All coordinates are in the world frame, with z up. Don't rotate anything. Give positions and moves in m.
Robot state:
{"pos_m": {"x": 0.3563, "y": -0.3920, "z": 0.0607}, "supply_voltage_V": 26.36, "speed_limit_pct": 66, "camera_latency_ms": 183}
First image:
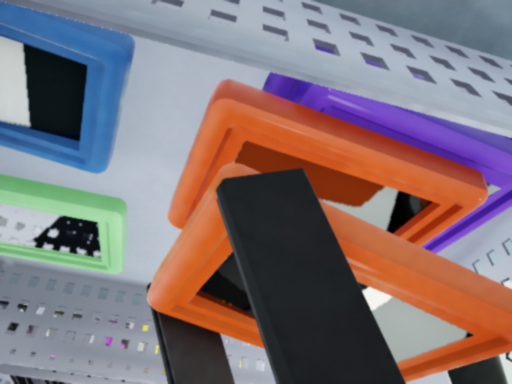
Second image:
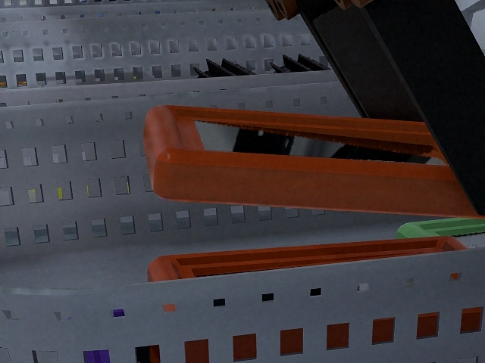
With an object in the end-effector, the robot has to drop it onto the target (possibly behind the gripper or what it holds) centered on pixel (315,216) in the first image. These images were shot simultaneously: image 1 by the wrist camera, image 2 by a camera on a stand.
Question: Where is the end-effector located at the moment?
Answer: {"x": 0.3563, "y": -0.3920, "z": 0.0607}
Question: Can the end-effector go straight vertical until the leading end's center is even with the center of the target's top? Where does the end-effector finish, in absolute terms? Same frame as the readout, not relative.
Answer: {"x": 0.3563, "y": -0.3920, "z": 0.0310}
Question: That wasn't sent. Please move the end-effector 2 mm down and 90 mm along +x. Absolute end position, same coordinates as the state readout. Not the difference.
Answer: {"x": 0.4463, "y": -0.3920, "z": 0.0587}
